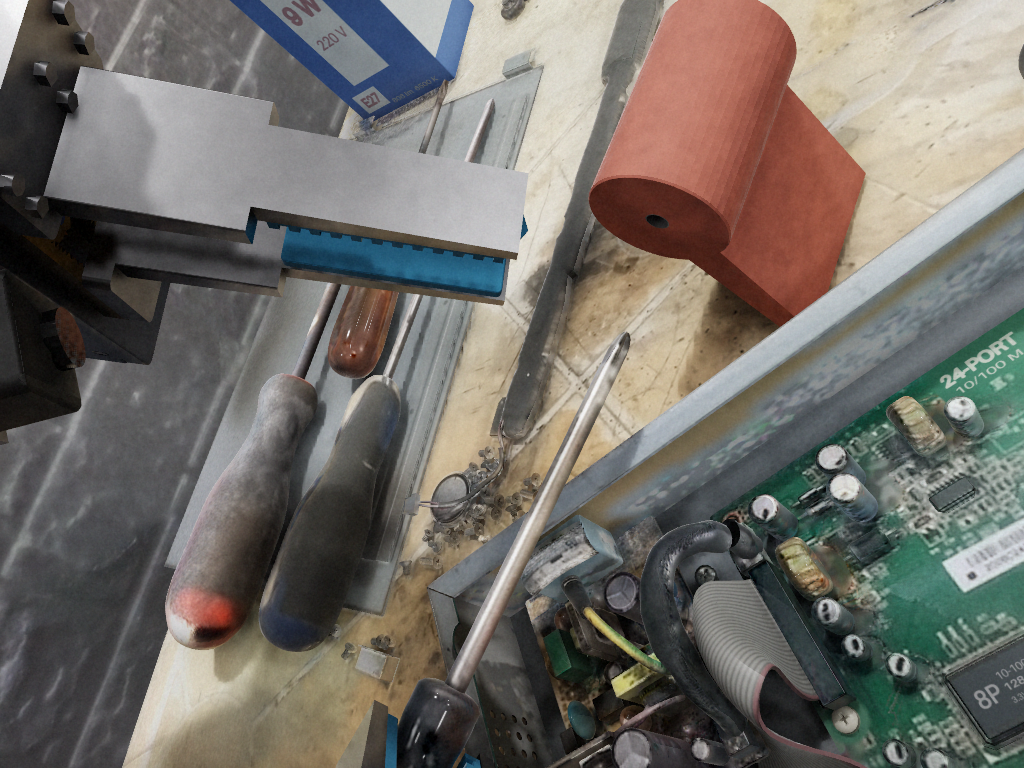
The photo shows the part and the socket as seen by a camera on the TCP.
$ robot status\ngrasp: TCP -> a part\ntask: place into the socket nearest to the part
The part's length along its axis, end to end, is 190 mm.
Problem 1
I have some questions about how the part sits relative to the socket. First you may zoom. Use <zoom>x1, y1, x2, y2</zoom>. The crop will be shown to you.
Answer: <zoom>500, 160, 810, 470</zoom>
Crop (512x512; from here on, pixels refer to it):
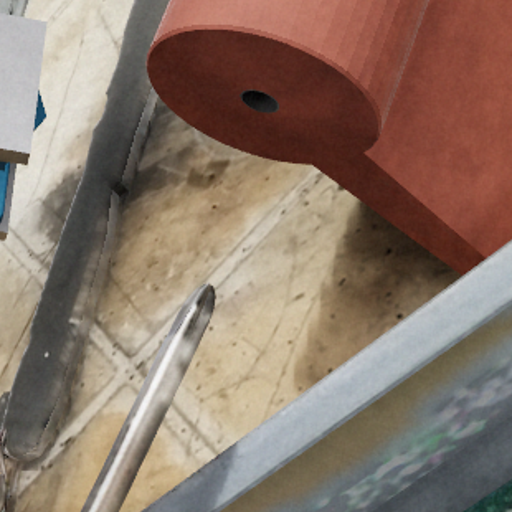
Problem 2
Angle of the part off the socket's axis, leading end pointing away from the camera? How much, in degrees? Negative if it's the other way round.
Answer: 3
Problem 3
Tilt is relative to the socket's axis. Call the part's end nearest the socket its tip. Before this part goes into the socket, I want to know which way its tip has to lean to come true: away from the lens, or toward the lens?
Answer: Toward the lens
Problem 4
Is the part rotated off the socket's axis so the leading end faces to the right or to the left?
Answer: right
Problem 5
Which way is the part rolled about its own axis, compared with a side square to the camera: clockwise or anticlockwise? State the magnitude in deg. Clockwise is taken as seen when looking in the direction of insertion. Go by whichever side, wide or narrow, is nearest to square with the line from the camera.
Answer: clockwise, 32 degrees
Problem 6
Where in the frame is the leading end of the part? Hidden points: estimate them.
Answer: (210,284)
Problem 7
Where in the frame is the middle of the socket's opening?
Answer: (259,101)
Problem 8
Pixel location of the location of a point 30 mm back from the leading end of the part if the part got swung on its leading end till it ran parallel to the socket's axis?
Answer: (143,455)
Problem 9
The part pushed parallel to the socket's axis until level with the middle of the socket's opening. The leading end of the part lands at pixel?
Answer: (277,107)
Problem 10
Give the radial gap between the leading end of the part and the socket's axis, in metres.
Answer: 0.0032 m
